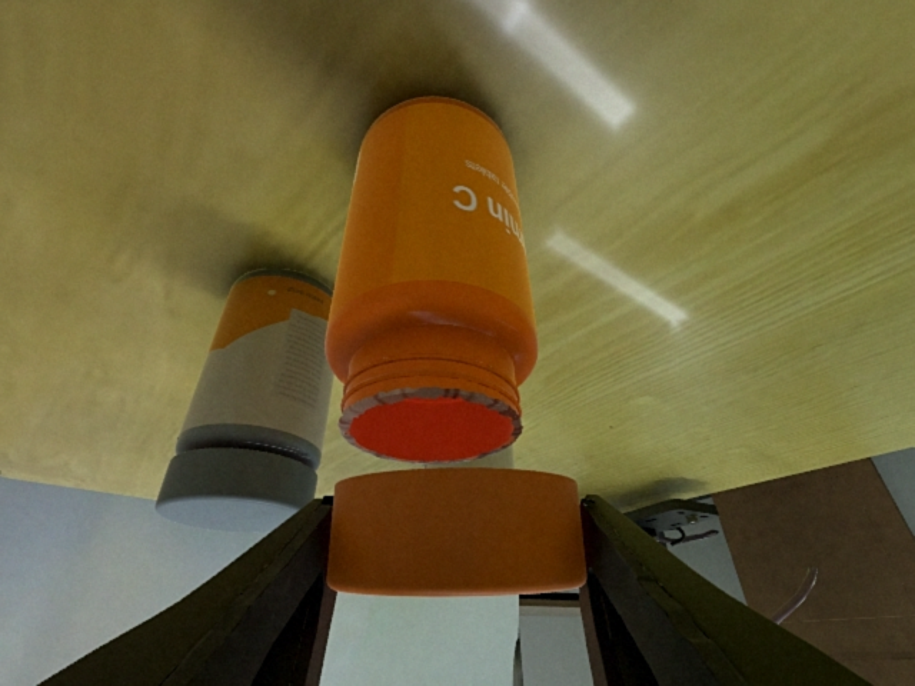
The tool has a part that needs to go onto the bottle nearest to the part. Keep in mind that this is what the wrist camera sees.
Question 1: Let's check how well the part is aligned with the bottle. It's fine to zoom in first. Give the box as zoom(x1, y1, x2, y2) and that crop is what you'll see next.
zoom(210, 246, 650, 686)
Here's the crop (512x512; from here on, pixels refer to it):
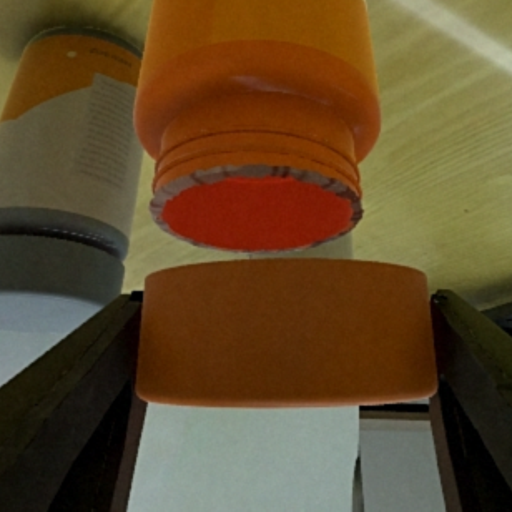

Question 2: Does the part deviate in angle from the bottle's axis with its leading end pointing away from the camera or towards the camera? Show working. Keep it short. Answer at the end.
If it were straight, the part would be seen about 73° from end-on
It's seen about 83° from end-on
Its tail end leans 83 - 73 = 10° away from the camera, so its leading end points towards the camera
Final answer: Towards

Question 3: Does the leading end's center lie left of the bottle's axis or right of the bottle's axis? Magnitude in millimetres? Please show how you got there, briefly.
Leading end at (286, 280), bottle at (257, 219)
Gap along the axis ≈ 10.7 mm
Pushed straight on, it lands at (285, 224)
Its miss has a component of 27.4 px right
Scale that way ≈ 5.19 px/mm
Offset = 27.4 / 5.19 = 5.3 mm
Final answer: Right, 5.3 mm

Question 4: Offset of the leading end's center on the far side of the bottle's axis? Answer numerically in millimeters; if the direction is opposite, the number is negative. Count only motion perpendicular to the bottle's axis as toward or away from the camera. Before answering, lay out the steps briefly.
Leading end at (286, 280), bottle at (257, 219)
Gap along the axis ≈ 10.7 mm
Pushed straight on, it lands at (285, 224)
Its miss has a component of 5.6 px away from the camera
Scale that way ≈ 2.03 px/mm
Offset = 5.6 / 2.03 = 2.8 mm
Final answer: 2.8

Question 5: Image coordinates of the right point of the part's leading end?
(421, 279)

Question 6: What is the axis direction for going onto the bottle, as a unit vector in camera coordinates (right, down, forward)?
[-0.02, -0.83, 0.56]

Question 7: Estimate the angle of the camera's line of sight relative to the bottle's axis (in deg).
67°
